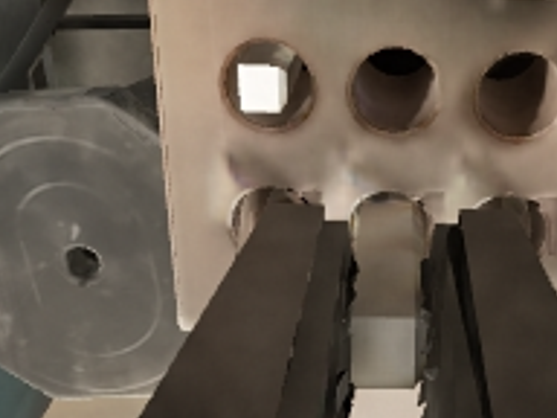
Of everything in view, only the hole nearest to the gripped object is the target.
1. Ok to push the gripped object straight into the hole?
Not yet. Swing the gripped object's rear end 5 deg away from the camera, pivoting on its leading end. Move the gripped object 4 mm toward the camera. Then guide it straight in.
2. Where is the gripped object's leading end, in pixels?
[391, 226]
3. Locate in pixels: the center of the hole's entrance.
[394, 92]
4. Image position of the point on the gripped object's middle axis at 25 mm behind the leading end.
[387, 343]
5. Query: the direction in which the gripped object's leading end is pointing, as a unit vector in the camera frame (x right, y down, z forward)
[0.00, -0.40, 0.91]
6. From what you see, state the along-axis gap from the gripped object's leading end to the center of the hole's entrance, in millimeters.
33 mm
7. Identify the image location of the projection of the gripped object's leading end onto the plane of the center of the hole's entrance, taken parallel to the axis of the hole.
[396, 121]
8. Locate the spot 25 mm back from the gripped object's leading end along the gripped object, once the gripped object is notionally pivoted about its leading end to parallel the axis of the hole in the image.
[385, 367]
